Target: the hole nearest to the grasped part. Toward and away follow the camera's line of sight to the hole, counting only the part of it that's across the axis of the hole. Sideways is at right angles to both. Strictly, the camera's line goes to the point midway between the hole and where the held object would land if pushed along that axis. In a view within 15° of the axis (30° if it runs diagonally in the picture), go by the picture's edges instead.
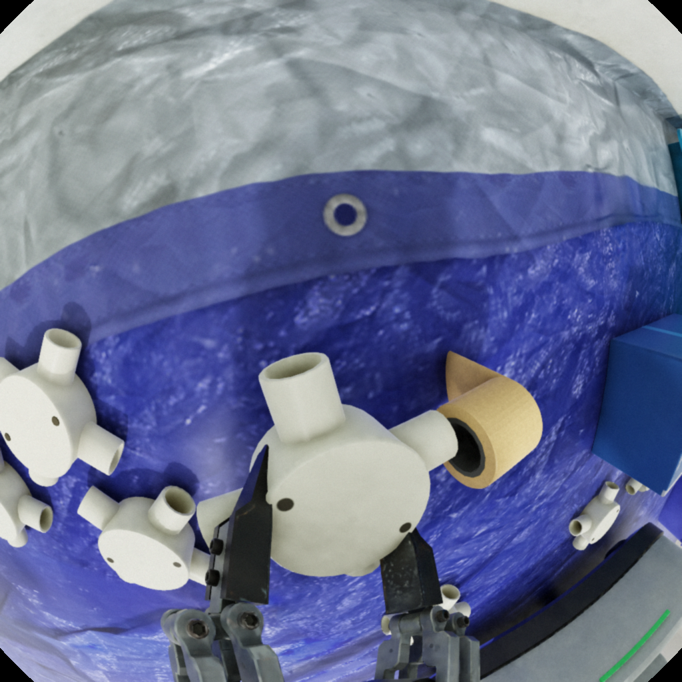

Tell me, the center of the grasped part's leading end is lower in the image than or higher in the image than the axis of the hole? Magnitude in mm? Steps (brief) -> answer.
Leading end at (441,433), hole at (460,448)
Gap along the axis ≈ 4.2 mm
Pushed straight in, it lands at (448,429)
Its miss has a component of 22.1 px toward the top of the picture
Scale that way ≈ 2.11 px/mm
Offset = 22.1 / 2.11 = 10.5 mm
Answer: higher, 10.5 mm
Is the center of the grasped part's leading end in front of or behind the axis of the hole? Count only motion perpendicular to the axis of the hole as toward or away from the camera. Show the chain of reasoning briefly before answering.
Leading end at (441,433), hole at (460,448)
Gap along the axis ≈ 4.2 mm
Pushed straight in, it lands at (448,429)
Its miss has a component of 1.7 px away from the viewer
Scale that way ≈ 1.19 px/mm
Offset = 1.7 / 1.19 = 1.4 mm
Answer: behind
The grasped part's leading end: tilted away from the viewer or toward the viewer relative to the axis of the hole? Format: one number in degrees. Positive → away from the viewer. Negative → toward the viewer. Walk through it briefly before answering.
Leading end at (441,433)
50 mm back along its center line: (342,481)
If it were straight, that would be at (344,482)
The difference has a component of 2.3 px away from the viewer
At about 0.54 px/mm, that's 2.3 / 0.54 = 4.3 mm
Its rear end leans asin(4.3 / 50) = 5° that way, so its leading end points toward the viewer
Answer: -5
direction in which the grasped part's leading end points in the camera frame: [0.91, -0.31, 0.28]
